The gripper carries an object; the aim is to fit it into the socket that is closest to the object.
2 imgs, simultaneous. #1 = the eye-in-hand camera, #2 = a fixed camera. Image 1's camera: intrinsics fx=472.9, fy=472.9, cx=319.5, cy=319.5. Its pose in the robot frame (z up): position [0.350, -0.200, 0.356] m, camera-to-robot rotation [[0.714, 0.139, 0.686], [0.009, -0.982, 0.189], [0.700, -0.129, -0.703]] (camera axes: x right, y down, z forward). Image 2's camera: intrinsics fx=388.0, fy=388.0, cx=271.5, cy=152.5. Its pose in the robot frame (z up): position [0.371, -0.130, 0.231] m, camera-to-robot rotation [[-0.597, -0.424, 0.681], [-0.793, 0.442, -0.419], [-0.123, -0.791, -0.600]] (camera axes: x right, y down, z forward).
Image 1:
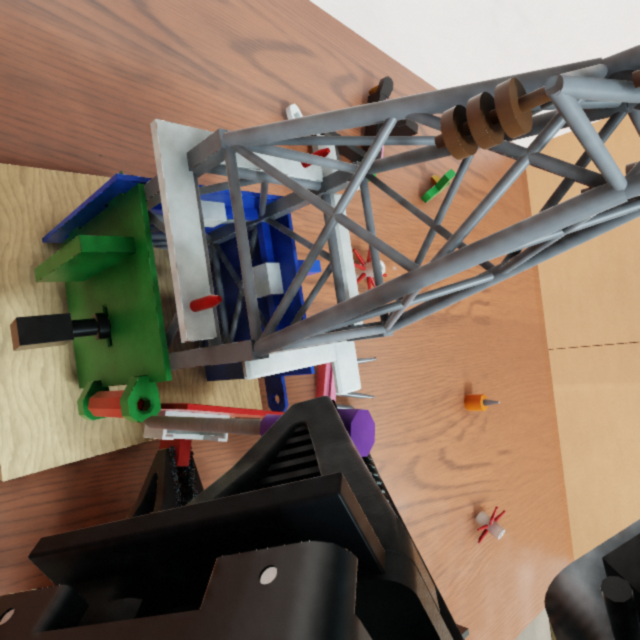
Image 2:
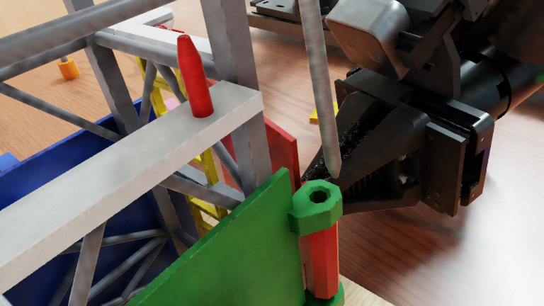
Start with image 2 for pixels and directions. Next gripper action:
Swing the object's tail end 5° right and 7° to the near side, pivoting on its leading end. Move the object 6.8 mm left and 4.7 mm to the near side. Then guide it straight in.
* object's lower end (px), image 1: [145, 421]
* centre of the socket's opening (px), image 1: [145, 404]
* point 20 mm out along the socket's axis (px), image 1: [164, 404]
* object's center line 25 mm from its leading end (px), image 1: [178, 423]
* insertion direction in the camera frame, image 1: [-0.70, 0.13, 0.70]
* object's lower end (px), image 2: [335, 177]
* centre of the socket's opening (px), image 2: [318, 194]
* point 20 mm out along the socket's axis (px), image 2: [315, 152]
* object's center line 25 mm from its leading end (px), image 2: [326, 117]
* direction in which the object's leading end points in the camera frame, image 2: [0.20, 0.85, 0.49]
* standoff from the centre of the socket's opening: 4.1 mm
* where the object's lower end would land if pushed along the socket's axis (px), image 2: [335, 185]
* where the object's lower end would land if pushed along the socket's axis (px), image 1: [141, 421]
